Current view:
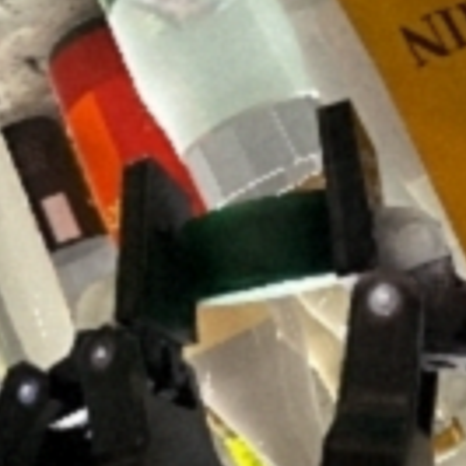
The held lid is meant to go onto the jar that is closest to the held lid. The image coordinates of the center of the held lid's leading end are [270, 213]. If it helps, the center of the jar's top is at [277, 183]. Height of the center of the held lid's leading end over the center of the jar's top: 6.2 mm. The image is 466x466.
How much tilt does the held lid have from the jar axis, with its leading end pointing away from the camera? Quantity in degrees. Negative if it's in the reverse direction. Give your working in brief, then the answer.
If it were straight, the held lid would be seen about 84° from end-on
It's seen about 79° from end-on
Its rear end leans 84 - 79 = 5° nearer to the camera, so its leading end points further from the camera
Final answer: 5

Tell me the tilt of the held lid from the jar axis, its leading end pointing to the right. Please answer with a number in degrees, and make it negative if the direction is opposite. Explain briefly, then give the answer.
Leading end at [270, 213]
10 mm back along its center line: [279, 256]
If it were straight, that would be at [290, 253]
The difference has a component of 11.2 px to the left
At about 4.46 px/mm, that's 11.2 / 4.46 = 2.5 mm
Its rear end leans asin(2.5 / 10) = 14° that way, so its leading end points to the right
Final answer: 14

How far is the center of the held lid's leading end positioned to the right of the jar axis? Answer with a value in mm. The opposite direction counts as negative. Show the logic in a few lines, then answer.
Leading end at [270, 213], jar at [277, 183]
Gap along the axis ≈ 6.2 mm
Pushed straight on, it lands at [258, 189]
Its miss has a component of 20.2 px to the left
Scale that way ≈ 4.29 px/mm
Offset = 20.2 / 4.29 = 4.7 mm
Final answer: -4.7

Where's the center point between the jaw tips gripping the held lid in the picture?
[247, 151]

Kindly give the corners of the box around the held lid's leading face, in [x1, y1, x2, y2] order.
[179, 185, 360, 236]

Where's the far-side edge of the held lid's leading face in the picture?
[277, 228]

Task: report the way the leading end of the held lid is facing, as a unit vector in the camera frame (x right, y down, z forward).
[-0.20, -0.92, 0.34]
